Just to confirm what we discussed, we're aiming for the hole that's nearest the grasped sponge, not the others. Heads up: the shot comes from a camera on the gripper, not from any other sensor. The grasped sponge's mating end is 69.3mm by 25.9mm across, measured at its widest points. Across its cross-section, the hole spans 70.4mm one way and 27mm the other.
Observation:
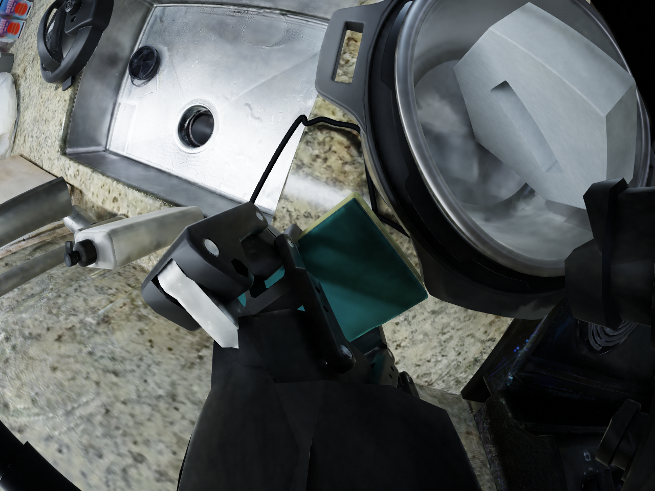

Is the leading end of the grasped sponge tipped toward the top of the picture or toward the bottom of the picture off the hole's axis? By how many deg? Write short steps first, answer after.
Leading end at [394, 242]
30 mm back along its center line: [350, 271]
If it were straight, that would be at [351, 275]
The difference has a component of 3.3 px toward the top of the picture
At about 1.76 px/mm, that's 3.3 / 1.76 = 1.9 mm
Its tail end leans asin(1.9 / 30) = 4° that way, so its leading end points toward the bottom of the picture
So: down, 4 degrees

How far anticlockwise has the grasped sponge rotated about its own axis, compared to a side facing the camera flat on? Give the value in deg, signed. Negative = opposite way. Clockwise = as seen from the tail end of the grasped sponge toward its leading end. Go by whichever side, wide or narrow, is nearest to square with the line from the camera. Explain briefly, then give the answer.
Across its leading end, its midline runs from [355, 193] to [426, 285]
Square to the camera, that would run from [358, 191] to [428, 294]
So it's rolled about 21° clockwise
So: -21

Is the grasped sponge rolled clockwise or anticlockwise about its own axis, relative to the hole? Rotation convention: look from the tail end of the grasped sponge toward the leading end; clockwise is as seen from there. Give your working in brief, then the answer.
Across its leading end, its midline runs from [355, 193] to [426, 285]
Matched to the hole, that would run from [355, 192] to [427, 288]
So it's rolled about 5° clockwise
So: clockwise

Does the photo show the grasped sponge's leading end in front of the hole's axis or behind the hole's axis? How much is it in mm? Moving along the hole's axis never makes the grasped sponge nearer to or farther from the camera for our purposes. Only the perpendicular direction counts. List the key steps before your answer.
Leading end at [394, 242], hole at [528, 129]
Gap along the axis ≈ 118.1 mm
Pushed straight in, it lands at [542, 117]
Its miss has a component of 18.8 px toward the viewer
Scale that way ≈ 0.77 px/mm
Offset = 18.8 / 0.77 = 24.4 mm
So: in front, 24.4 mm

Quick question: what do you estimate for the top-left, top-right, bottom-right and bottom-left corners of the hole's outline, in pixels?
[488, 90], [505, 79], [564, 173], [542, 172]

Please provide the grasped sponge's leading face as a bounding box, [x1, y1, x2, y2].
[354, 188, 430, 297]

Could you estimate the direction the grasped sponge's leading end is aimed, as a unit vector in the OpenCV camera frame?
[0.76, -0.56, -0.34]

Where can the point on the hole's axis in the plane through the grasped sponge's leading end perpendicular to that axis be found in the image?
[396, 240]
